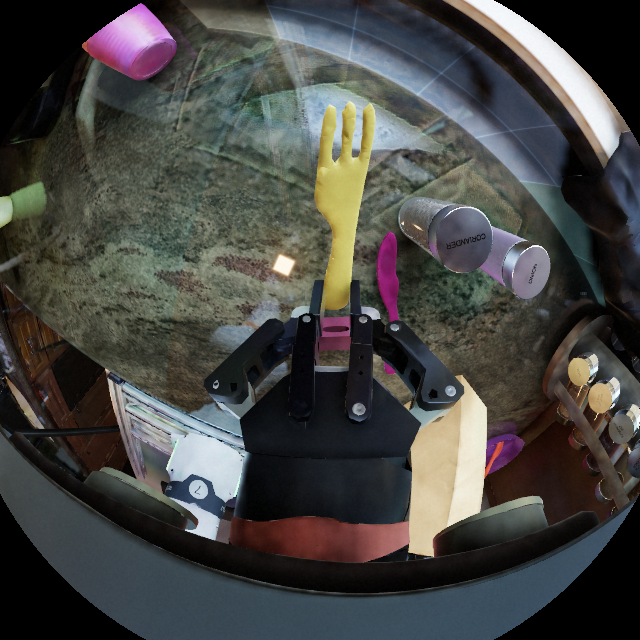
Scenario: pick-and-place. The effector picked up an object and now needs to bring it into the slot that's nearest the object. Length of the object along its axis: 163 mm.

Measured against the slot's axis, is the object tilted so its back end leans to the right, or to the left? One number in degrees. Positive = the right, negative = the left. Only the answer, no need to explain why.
-1
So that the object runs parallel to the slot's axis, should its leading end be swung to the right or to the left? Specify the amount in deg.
1° left
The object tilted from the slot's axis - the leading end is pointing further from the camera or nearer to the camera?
further
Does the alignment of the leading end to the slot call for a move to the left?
no
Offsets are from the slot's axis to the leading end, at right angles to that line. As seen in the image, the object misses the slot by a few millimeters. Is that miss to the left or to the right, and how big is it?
To the left, 3.9 mm
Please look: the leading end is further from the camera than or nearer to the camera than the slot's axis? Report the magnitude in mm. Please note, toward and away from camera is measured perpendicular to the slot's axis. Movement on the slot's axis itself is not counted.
10.4 mm further
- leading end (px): (333, 308)
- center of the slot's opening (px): (335, 329)
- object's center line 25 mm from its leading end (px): (335, 293)
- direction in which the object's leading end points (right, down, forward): [0.01, 0.42, 0.91]
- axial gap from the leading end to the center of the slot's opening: 17.5 mm
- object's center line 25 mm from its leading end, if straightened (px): (335, 292)
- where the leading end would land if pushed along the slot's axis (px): (332, 318)
